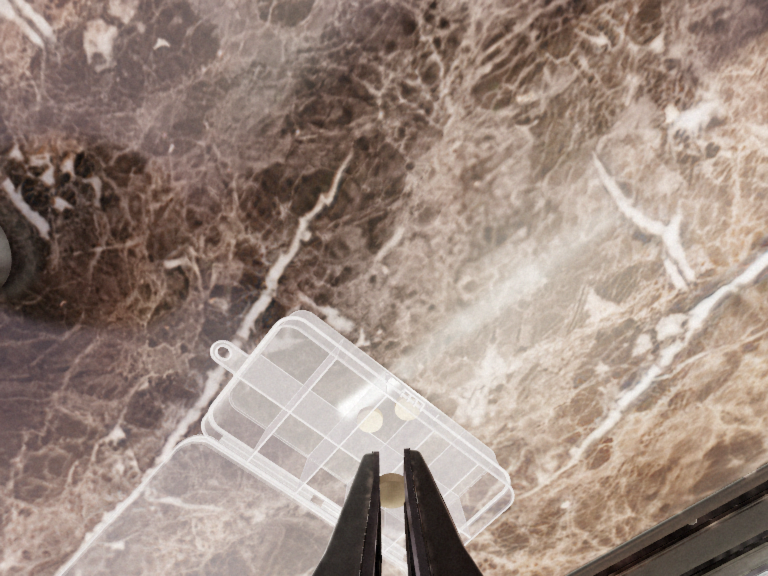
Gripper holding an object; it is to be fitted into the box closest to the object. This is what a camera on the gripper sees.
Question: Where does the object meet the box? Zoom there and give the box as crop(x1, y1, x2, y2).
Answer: crop(320, 320, 510, 510)
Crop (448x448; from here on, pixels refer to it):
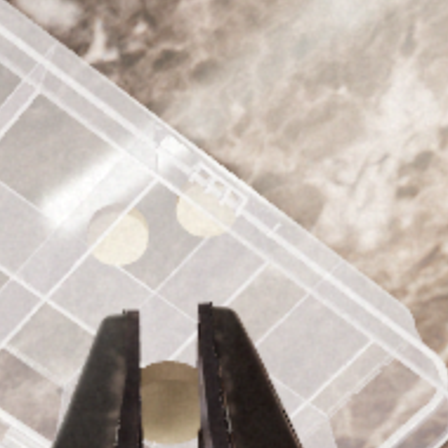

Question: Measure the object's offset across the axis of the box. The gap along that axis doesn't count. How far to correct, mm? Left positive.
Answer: 1.5 mm

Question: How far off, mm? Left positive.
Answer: -1.5 mm

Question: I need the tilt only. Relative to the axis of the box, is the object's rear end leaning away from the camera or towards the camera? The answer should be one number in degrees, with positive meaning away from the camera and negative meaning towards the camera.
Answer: 5

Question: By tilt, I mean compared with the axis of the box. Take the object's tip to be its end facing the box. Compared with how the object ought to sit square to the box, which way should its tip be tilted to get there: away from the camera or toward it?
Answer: Away from the camera

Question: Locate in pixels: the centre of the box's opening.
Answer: [156, 279]

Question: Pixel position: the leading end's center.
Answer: [168, 382]

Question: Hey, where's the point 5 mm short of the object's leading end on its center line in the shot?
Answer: [169, 418]

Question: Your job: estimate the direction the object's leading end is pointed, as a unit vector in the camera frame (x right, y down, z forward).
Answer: [0.00, -0.29, 0.96]

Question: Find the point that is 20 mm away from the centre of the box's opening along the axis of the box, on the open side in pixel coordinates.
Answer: [157, 384]

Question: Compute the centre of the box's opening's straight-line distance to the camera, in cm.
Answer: 12.7 cm

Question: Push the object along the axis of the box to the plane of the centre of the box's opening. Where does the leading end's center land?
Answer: [165, 279]

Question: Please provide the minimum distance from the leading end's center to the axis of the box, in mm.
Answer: 1.5 mm
